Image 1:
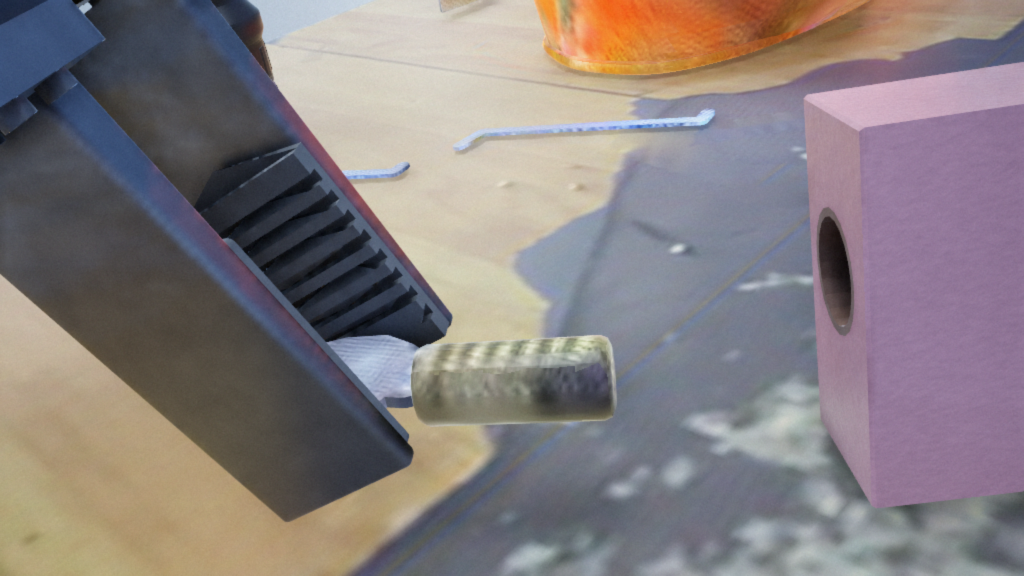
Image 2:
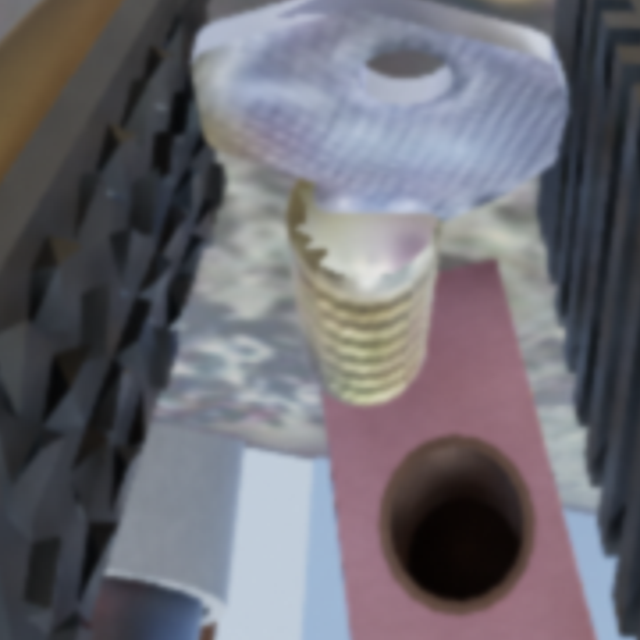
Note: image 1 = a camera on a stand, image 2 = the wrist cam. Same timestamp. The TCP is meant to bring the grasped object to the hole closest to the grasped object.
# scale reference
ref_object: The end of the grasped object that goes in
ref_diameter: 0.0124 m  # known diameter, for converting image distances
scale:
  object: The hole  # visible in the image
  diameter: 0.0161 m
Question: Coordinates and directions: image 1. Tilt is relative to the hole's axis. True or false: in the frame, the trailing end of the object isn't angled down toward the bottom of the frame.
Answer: True
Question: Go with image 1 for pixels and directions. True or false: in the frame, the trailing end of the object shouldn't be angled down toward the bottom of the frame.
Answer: False
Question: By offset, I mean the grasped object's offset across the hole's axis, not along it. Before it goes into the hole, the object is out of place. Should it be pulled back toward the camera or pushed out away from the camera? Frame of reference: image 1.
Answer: Pushed out
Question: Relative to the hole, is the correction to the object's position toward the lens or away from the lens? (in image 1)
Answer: Away from the lens
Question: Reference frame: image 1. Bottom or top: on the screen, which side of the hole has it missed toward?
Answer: bottom
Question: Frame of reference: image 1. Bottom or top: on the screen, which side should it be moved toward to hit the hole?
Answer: top
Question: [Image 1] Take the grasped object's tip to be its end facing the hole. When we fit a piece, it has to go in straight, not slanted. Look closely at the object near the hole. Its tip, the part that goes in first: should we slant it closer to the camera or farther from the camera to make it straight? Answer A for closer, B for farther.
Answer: B
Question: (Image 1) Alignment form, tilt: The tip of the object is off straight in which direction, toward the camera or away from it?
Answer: The tip is off straight by 5° toward the camera.
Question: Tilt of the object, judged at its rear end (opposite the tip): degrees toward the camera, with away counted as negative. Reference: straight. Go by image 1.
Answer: -5°
